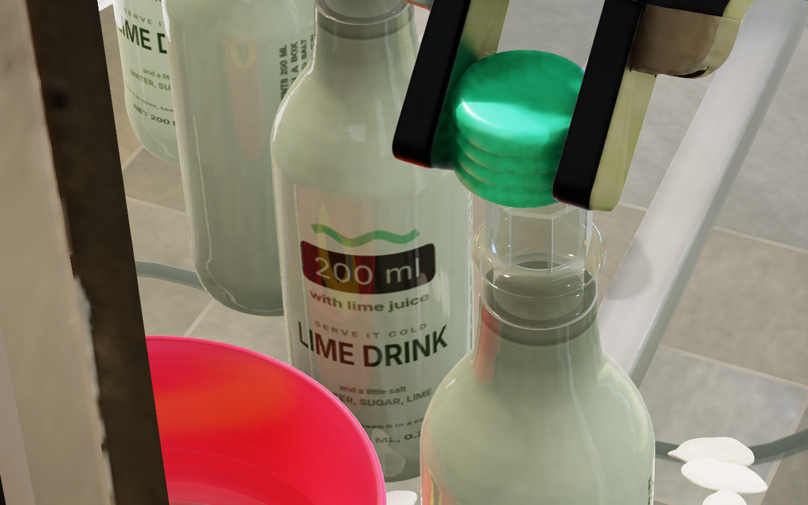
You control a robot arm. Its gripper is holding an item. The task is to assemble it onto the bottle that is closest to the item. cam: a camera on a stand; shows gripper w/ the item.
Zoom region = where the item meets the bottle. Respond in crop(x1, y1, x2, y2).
crop(340, 0, 710, 370)
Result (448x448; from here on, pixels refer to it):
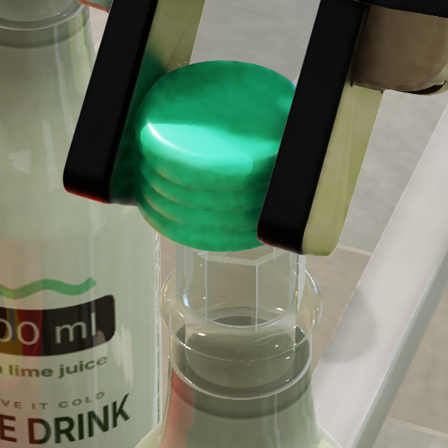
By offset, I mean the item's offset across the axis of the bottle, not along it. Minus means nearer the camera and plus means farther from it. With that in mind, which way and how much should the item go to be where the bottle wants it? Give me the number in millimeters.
+10.3 mm
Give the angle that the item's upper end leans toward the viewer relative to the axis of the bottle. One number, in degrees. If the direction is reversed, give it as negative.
+2
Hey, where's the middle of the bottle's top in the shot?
(241, 224)
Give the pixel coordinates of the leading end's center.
(222, 198)
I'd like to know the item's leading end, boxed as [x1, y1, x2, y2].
[135, 143, 309, 255]
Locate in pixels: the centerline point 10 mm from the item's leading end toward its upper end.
(223, 145)
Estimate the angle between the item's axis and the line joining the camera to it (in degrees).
50
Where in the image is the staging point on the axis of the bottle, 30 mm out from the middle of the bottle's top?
(242, 64)
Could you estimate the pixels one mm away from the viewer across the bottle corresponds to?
4.0
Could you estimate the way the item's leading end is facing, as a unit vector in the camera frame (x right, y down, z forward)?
[0.02, 0.74, 0.67]
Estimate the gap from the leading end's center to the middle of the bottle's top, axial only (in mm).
13.0
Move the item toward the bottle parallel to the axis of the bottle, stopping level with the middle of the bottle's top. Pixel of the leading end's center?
(222, 266)
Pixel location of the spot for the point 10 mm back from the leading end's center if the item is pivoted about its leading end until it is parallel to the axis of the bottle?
(222, 144)
